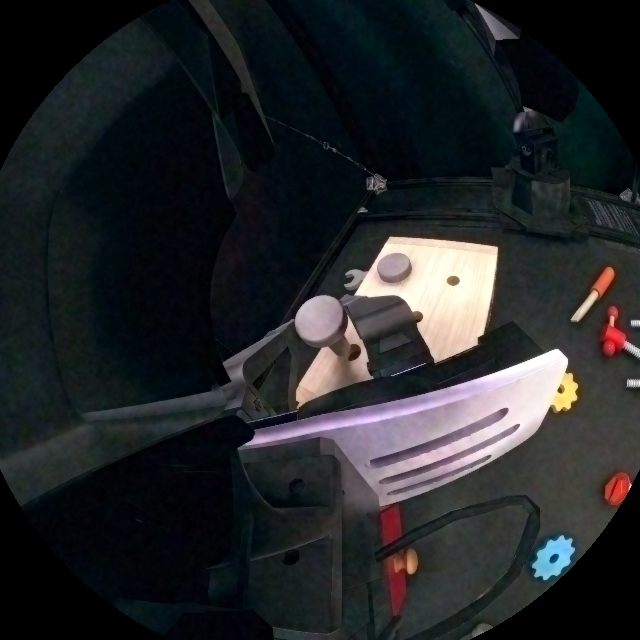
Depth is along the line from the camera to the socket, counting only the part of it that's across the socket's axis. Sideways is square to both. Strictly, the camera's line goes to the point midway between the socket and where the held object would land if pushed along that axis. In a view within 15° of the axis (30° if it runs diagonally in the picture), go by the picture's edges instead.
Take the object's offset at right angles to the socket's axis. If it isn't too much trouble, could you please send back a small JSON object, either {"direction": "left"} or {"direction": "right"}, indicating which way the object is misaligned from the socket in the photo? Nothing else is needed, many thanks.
{"direction": "left"}
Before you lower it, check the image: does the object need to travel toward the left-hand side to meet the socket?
No
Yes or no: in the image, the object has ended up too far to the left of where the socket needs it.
Yes
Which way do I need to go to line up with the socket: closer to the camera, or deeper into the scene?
Closer to the camera.
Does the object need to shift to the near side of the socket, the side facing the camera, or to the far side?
near
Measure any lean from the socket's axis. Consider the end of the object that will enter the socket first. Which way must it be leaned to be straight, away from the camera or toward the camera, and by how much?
Toward the camera, 11°
